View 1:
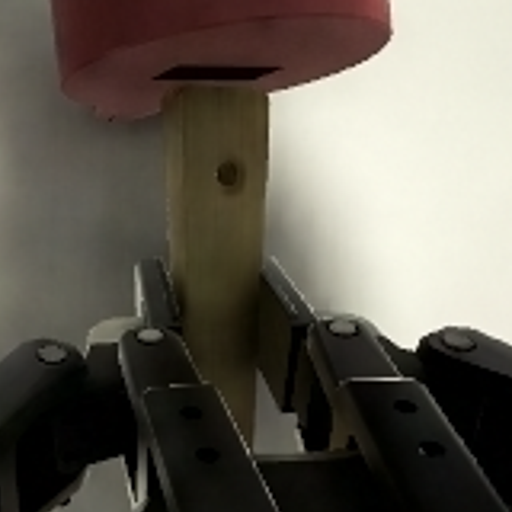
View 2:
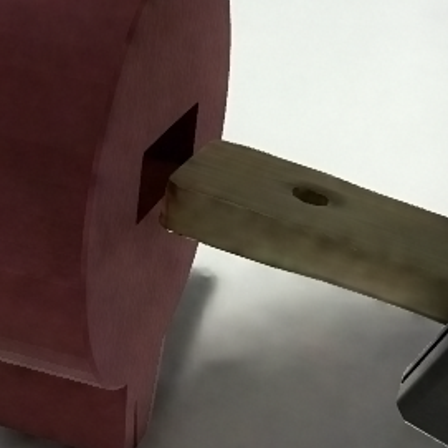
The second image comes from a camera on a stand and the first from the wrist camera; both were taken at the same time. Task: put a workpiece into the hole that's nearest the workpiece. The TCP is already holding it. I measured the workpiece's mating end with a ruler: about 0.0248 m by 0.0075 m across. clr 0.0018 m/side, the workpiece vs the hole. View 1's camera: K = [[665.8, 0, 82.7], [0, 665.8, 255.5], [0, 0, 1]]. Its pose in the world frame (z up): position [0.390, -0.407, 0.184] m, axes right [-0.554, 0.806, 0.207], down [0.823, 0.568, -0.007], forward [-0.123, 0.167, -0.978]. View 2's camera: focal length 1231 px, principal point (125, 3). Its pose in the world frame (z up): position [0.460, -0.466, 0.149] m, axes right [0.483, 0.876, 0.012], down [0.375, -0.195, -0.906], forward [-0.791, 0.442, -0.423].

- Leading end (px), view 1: (215, 87)
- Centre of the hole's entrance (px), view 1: (218, 73)
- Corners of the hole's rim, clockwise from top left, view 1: (148, 80), (176, 65), (286, 66), (253, 80)
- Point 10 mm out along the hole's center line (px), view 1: (223, 119)
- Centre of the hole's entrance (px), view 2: (169, 159)
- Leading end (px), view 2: (184, 178)
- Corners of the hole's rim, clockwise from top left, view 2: (142, 152), (199, 99), (192, 164), (135, 226)
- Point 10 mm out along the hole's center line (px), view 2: (232, 172)
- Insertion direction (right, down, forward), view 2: [-0.94, -0.16, 0.31]
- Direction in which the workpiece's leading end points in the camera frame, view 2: [-0.91, -0.26, 0.31]
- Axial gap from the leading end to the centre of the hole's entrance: 2.3 mm
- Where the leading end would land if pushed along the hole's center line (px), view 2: (170, 175)
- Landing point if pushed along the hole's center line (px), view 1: (214, 77)

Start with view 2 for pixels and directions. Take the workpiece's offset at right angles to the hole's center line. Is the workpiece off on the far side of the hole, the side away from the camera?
Yes

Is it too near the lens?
No

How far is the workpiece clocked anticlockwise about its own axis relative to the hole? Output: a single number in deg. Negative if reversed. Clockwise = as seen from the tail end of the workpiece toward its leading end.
-1

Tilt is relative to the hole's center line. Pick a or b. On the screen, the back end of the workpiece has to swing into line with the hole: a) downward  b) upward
b

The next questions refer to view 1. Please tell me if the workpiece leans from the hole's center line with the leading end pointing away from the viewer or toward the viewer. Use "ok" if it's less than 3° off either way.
Toward

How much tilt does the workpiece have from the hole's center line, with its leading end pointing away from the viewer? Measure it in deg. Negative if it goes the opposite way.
-4

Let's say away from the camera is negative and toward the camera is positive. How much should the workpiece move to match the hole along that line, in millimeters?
+3.2 mm
